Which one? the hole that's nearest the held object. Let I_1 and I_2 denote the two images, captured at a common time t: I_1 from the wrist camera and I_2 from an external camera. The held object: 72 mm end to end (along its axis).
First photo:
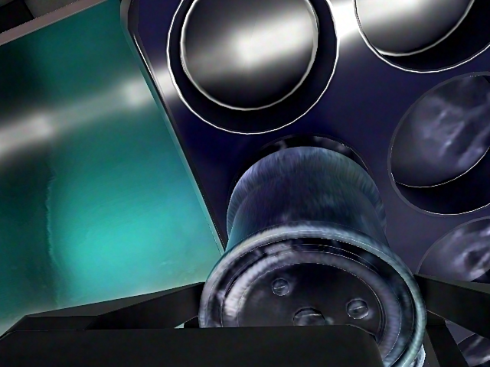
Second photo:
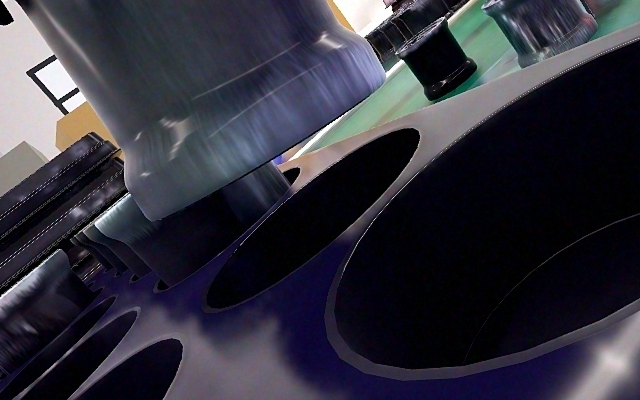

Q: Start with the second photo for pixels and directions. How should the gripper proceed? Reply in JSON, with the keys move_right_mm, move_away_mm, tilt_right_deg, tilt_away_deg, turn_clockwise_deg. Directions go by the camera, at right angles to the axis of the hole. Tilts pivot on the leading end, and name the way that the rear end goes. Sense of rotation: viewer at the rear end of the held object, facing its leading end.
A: {"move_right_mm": -2.3, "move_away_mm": 3.3, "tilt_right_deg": -8, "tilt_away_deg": -2, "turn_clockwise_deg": 0}
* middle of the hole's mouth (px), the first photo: (301,202)
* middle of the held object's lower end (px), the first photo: (304,216)
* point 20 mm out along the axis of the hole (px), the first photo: (308,221)
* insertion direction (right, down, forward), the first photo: [-0.03, -0.41, 0.91]
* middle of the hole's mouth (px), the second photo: (309,212)
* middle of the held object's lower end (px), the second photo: (269,149)
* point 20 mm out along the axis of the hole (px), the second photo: (263,155)
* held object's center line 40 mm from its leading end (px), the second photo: (184,10)
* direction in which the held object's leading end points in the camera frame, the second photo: [0.51, 0.84, 0.19]
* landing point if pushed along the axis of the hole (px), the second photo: (318,209)
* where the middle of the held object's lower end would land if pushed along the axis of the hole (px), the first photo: (297,196)
